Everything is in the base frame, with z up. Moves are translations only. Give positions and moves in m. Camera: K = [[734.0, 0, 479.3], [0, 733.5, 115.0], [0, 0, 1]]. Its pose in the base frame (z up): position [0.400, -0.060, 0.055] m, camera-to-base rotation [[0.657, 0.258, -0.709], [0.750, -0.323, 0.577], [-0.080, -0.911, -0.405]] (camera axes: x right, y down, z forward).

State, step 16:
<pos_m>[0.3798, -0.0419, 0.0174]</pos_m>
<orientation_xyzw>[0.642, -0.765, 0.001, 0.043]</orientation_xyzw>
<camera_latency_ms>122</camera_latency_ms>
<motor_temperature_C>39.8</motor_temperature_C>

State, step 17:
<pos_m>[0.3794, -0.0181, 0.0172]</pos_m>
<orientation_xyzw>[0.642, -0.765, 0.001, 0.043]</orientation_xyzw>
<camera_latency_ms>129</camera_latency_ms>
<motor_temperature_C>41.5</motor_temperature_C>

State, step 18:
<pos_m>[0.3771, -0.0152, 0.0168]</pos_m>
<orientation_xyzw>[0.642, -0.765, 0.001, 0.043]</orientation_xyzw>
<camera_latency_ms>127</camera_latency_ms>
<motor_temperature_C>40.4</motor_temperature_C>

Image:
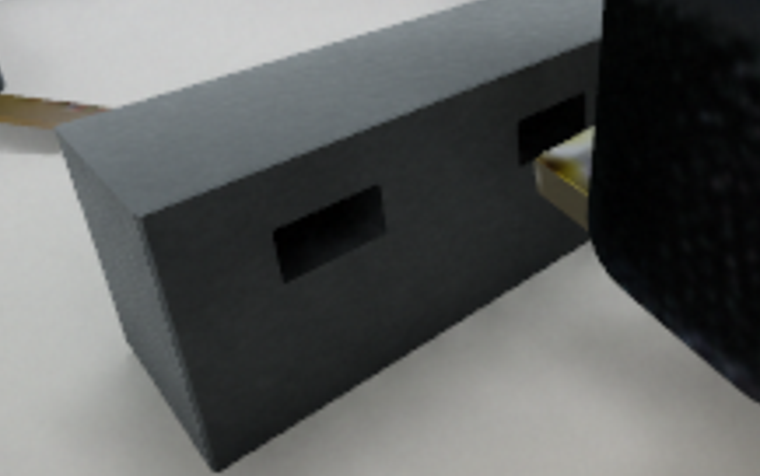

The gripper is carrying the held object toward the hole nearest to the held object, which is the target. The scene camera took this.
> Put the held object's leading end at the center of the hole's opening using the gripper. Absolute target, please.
[0.3726, -0.0128, 0.0175]
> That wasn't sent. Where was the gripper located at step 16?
[0.3798, -0.0419, 0.0174]
